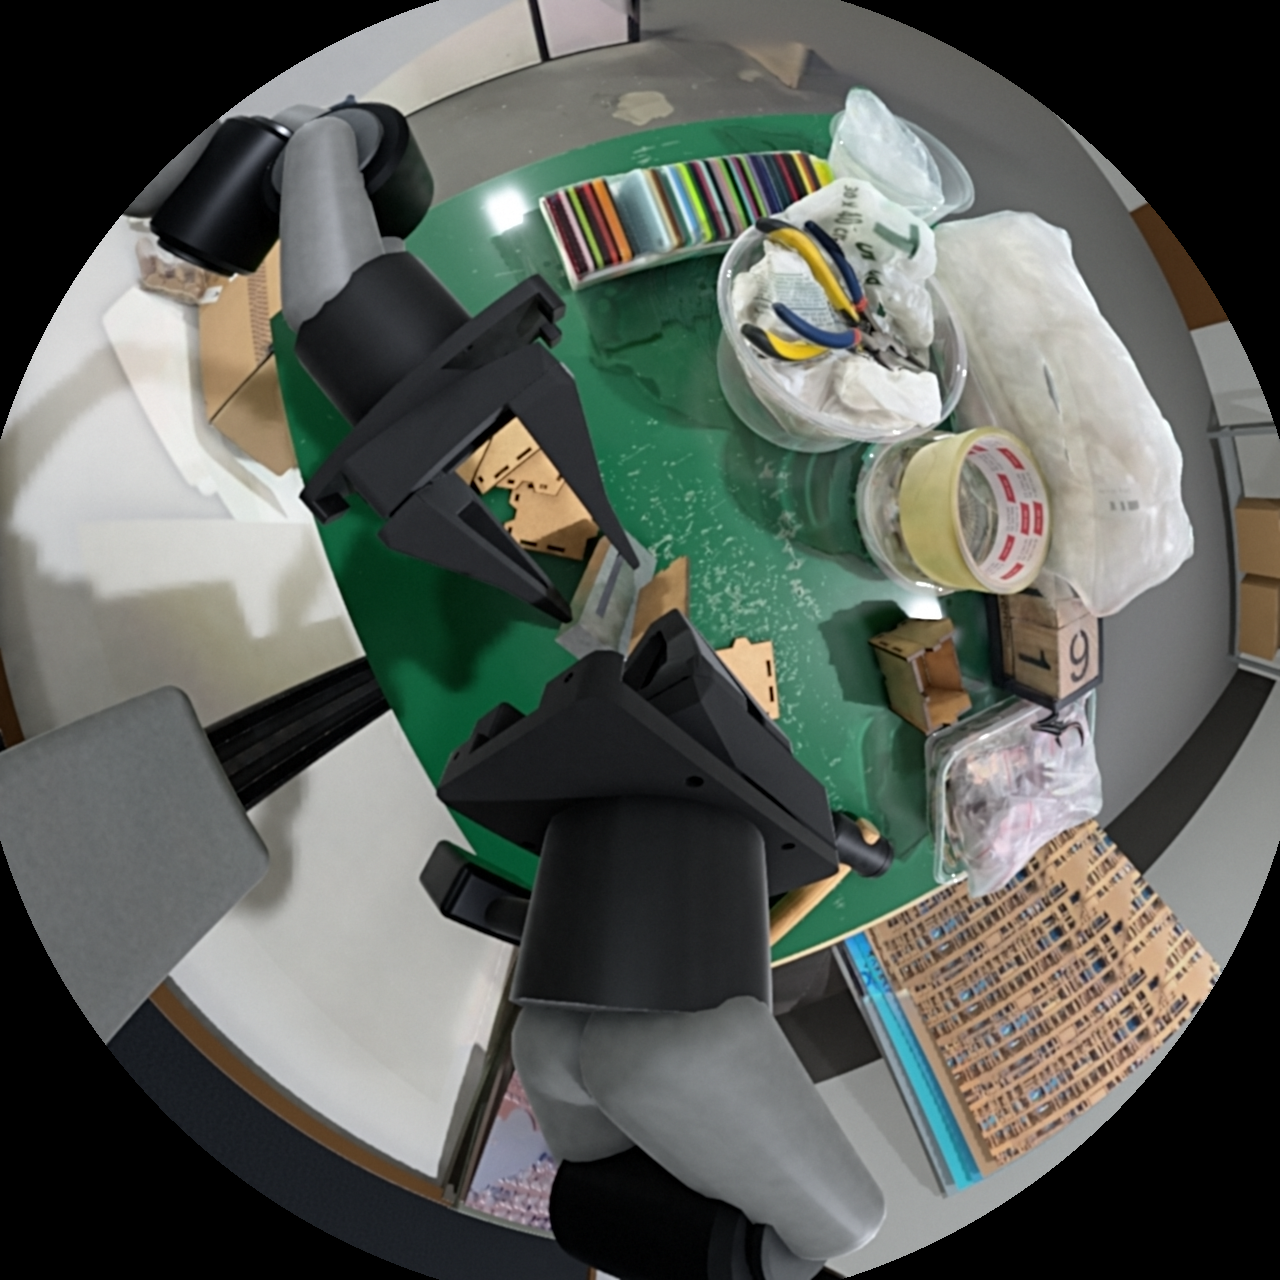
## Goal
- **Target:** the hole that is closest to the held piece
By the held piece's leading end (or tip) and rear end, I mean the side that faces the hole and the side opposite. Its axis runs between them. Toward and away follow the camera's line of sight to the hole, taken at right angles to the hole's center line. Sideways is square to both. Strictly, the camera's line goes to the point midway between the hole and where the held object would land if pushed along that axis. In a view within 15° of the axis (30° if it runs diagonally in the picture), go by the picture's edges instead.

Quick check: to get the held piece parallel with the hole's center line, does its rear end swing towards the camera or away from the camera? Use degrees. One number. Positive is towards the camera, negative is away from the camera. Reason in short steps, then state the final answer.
Leading end at (635, 623)
30 mm back along its center line: (685, 588)
If it were straight, that would be at (684, 590)
The difference has a component of 3.0 px away from the camera
At about 1.04 px/mm, that's 3.0 / 1.04 = 2.9 mm
Its rear end leans asin(2.9 / 30) = 6° that way, so its leading end points towards the camera
So: 6
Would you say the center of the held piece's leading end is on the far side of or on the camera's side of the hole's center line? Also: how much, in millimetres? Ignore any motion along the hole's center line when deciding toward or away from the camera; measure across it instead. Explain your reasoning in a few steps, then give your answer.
Leading end at (635, 623), hole at (613, 577)
Gap along the axis ≈ 6.5 mm
Pushed straight in, it lands at (626, 629)
Its miss has a component of 19.9 px towards the camera
Scale that way ≈ 1.16 px/mm
Offset = 19.9 / 1.16 = 17.2 mm
So: camera's side, 17.2 mm
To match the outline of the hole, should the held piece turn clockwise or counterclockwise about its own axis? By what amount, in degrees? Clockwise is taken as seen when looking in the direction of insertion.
0 degrees
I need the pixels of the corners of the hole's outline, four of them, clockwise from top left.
(621, 543), (627, 549), (602, 619), (595, 612)
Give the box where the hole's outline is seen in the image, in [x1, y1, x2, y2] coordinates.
[595, 543, 627, 619]
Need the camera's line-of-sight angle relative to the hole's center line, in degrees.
57 degrees
